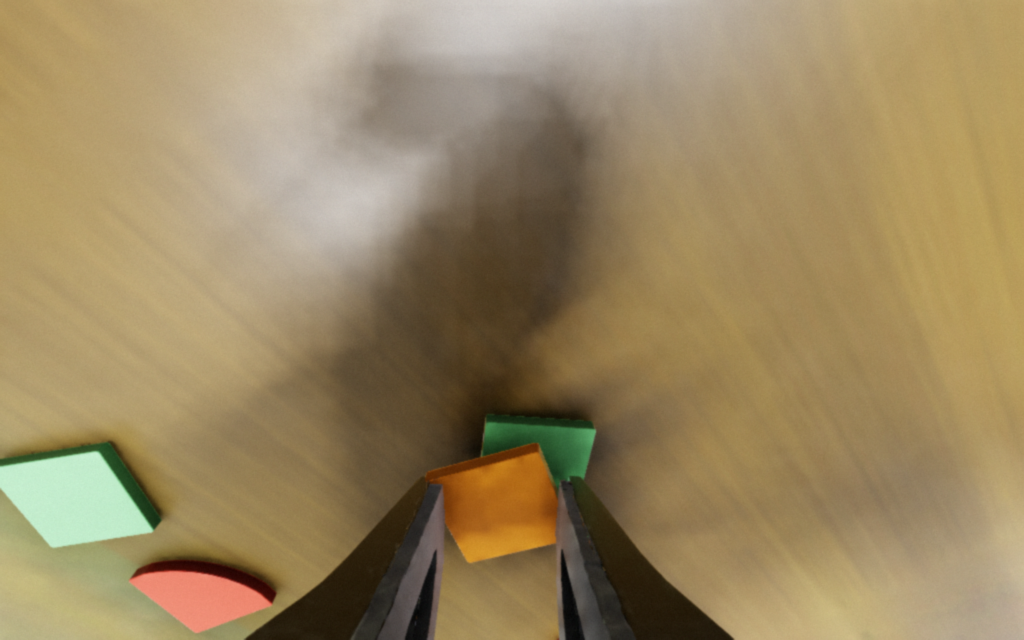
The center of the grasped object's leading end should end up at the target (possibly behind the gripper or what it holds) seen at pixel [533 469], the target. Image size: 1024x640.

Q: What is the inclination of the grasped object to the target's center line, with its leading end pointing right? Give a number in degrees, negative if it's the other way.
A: 5
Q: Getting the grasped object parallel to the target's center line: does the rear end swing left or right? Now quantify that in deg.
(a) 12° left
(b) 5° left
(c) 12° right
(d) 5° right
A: d
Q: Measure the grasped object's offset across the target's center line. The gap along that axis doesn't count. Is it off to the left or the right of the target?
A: left
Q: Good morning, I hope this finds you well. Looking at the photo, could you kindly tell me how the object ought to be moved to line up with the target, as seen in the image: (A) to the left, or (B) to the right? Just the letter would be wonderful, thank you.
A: B
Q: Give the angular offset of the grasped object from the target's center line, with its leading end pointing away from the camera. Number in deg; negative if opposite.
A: 1
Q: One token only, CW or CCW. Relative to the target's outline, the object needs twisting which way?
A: CW
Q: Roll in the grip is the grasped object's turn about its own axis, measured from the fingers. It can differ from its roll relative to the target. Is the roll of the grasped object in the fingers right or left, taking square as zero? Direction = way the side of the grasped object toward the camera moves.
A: Left
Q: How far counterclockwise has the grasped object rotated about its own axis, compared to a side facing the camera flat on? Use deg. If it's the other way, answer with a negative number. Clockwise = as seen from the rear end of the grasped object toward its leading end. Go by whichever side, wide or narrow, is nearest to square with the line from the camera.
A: 23
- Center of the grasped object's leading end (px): [501, 499]
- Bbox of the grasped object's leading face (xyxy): [425, 441, 573, 550]
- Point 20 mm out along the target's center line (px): [544, 544]
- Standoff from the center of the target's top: 8.1 mm
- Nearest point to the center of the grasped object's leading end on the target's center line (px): [537, 496]
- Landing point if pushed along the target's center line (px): [500, 472]
